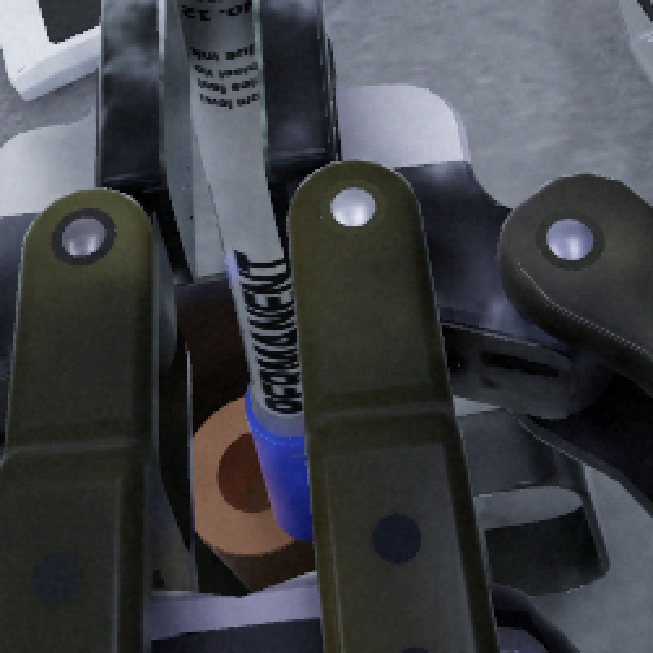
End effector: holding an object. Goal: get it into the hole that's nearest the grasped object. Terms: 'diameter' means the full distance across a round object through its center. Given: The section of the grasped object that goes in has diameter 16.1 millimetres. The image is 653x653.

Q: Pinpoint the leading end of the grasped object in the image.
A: (310, 503)
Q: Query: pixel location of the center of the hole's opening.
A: (256, 470)
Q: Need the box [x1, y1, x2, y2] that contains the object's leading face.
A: [272, 465, 348, 542]
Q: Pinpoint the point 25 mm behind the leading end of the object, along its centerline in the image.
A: (301, 451)
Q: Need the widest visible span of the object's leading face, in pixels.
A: 78
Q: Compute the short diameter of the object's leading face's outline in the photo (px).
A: 75
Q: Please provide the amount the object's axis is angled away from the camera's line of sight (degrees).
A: 22
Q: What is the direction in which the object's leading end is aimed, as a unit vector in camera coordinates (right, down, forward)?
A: [0.07, 0.68, 0.73]
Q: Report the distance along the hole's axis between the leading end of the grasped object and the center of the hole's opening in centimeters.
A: 0.32 cm
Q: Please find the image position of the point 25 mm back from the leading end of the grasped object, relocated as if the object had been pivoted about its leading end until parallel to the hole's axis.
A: (277, 457)
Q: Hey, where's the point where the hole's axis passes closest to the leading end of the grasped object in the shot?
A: (252, 465)
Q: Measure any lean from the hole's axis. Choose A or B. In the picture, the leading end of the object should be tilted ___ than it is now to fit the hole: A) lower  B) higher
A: B
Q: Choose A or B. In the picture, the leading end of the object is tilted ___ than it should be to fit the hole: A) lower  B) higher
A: A
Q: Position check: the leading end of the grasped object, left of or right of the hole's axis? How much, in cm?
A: 1.26 cm right
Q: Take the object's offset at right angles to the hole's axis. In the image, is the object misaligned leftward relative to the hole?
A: No
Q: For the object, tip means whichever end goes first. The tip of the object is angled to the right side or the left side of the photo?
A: It is angled to the left side.
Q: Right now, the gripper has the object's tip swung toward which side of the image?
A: Left
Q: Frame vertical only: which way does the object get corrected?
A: Toward the top
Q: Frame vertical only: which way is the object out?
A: Toward the bottom
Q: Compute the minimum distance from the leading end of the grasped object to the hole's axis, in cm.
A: 1.55
